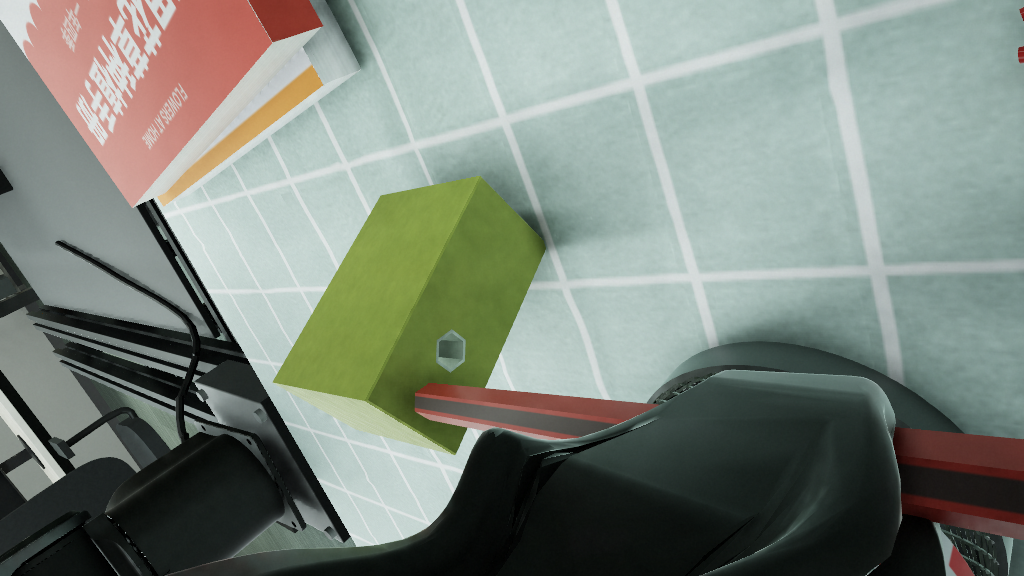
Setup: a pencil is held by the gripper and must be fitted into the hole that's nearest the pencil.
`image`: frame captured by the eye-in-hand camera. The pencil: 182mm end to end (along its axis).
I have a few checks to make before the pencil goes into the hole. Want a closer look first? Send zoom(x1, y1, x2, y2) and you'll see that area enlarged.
zoom(290, 280, 550, 540)
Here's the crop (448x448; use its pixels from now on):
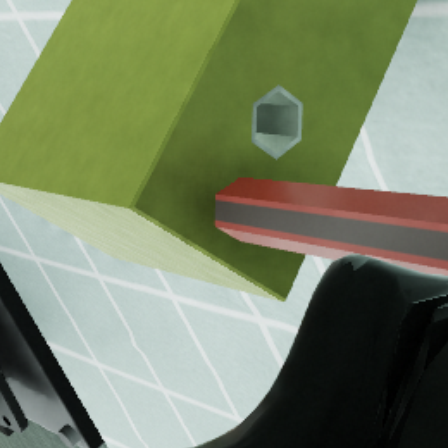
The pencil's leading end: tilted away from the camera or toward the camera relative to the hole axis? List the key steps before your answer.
If it were straight, the pencil would be seen about 39° from end-on
It's seen about 26° from end-on
Its back end leans 39 - 26 = 13° toward the camera, so its leading end points away from the camera
Answer: away
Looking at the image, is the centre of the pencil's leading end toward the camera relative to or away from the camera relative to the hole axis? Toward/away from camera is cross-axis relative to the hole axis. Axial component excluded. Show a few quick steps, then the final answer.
Leading end at (240, 209), hole at (277, 122)
Gap along the axis ≈ 7.0 mm
Pushed straight in, it lands at (207, 203)
Its miss has a component of 57.6 px toward the camera
Scale that way ≈ 5.87 px/mm
Offset = 57.6 / 5.87 = 9.8 mm
Answer: toward
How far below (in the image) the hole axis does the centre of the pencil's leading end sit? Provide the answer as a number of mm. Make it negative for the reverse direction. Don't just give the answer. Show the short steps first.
Leading end at (240, 209), hole at (277, 122)
Gap along the axis ≈ 7.0 mm
Pushed straight in, it lands at (207, 203)
Its miss has a component of 89.3 px down in the image
Scale that way ≈ 7.51 px/mm
Offset = 89.3 / 7.51 = 11.9 mm
Answer: 11.9
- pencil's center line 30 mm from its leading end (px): (366, 227)
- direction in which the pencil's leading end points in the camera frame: [-0.54, 0.08, 0.84]
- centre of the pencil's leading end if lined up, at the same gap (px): (310, 125)
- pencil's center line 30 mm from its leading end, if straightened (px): (411, 239)
